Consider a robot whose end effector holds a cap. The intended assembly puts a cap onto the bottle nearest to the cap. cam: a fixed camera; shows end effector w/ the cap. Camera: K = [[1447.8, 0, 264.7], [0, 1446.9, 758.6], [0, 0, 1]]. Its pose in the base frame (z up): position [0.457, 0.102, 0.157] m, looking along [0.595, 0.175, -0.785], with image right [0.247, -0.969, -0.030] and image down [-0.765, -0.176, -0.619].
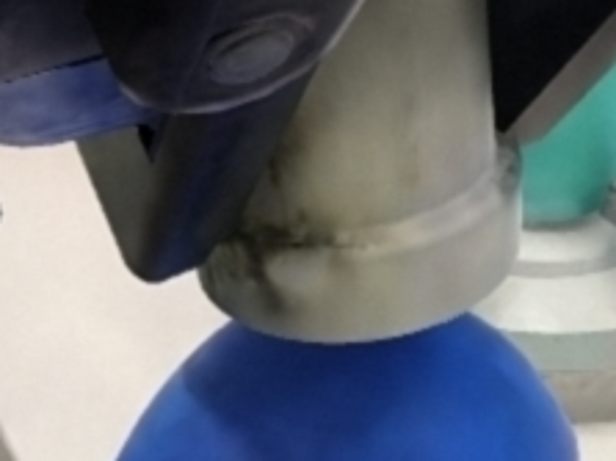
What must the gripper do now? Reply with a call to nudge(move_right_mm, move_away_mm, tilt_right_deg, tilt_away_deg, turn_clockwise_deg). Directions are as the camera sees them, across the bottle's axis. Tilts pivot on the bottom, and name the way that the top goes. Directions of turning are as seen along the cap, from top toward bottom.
nudge(-2.1, -6.2, 5, -2, 0)
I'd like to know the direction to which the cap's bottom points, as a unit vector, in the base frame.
[-0.02, -0.09, -1.00]
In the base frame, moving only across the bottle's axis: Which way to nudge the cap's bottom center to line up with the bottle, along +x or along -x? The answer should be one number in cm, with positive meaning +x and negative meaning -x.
-0.65
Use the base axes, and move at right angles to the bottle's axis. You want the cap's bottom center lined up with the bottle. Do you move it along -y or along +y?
+y
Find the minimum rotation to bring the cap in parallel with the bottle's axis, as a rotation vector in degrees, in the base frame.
[5, -1, 0]
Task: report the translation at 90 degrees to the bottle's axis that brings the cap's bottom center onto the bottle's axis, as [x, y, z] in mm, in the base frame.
[-6.5, 0.8, 0.0]
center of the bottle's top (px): (328, 351)
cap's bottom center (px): (357, 252)
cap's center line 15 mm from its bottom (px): (342, 59)
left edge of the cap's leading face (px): (197, 266)
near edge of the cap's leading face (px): (356, 345)
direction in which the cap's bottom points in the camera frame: [0.12, 0.65, 0.75]
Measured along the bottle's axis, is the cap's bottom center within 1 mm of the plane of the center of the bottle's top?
no
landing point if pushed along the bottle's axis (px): (356, 304)
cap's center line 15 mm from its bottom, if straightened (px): (361, 63)
